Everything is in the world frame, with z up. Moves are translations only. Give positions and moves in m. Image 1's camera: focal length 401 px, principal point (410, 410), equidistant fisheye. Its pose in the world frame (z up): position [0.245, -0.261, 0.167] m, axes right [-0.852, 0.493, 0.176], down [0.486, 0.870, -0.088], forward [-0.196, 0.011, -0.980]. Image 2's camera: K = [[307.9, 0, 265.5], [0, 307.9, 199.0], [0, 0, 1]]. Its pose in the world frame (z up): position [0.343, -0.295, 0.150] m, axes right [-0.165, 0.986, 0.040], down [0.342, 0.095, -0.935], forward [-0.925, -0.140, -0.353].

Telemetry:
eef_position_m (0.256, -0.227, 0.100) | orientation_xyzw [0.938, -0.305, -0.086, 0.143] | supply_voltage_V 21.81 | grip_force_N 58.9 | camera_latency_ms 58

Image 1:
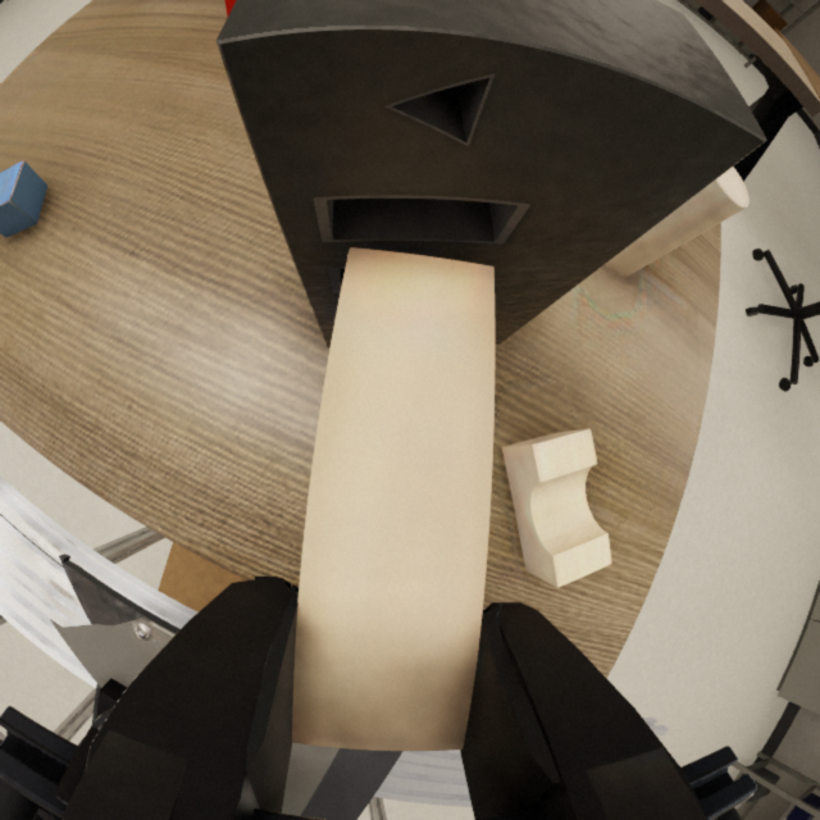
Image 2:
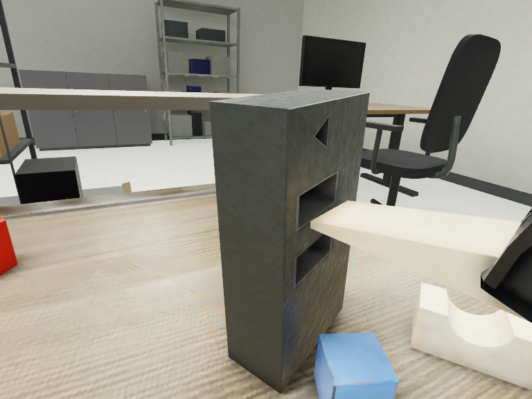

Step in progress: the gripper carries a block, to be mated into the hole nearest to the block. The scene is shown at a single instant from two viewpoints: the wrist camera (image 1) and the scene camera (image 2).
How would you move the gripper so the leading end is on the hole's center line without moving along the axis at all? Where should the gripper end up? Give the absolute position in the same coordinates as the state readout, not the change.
(0.257, -0.228, 0.106)
